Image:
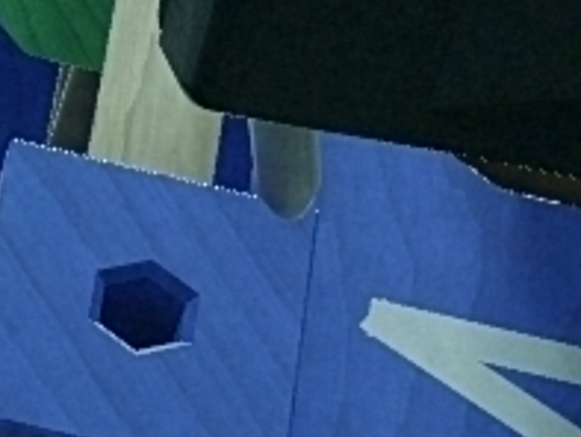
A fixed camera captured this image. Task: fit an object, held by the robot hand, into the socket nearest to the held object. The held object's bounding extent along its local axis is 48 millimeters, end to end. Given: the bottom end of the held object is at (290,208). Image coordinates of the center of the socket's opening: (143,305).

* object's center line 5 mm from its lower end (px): (286,162)
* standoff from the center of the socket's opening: 13.0 mm
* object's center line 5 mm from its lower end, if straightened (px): (309,160)
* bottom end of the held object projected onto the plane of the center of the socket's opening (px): (245,328)
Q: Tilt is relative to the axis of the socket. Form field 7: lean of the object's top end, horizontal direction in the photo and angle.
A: Left, 15°
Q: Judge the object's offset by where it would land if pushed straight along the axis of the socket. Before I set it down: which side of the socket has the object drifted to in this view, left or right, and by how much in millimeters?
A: Right, 6.9 millimeters
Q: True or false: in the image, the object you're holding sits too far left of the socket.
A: False
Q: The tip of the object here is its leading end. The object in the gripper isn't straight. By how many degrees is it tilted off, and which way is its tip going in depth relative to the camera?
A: 8°, tip away from the camera
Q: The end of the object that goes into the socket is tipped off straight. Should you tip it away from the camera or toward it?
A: toward
